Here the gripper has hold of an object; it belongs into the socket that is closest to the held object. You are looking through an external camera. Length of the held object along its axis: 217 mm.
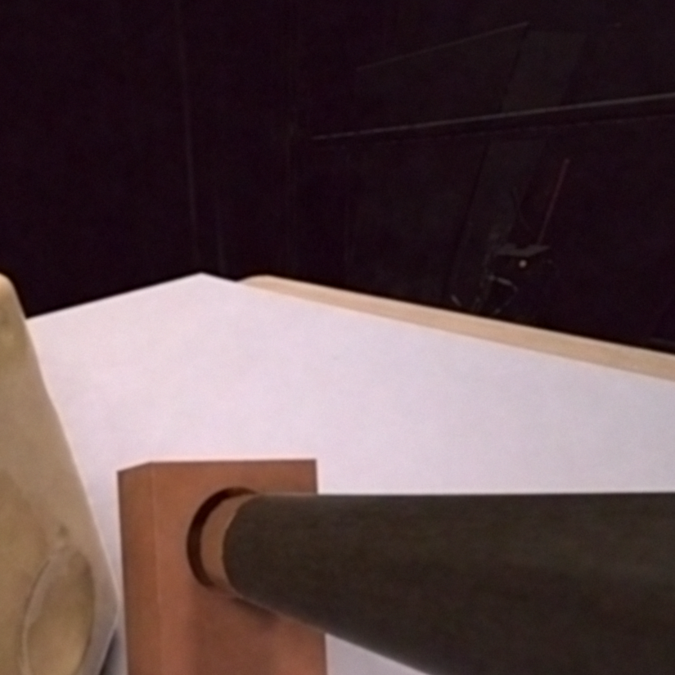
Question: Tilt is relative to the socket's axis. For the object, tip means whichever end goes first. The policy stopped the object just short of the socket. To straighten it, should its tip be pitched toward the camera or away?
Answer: Its tip should be pitched away from the camera.

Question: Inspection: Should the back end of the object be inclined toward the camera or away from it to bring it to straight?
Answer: The back end should be inclined 2° toward the camera.
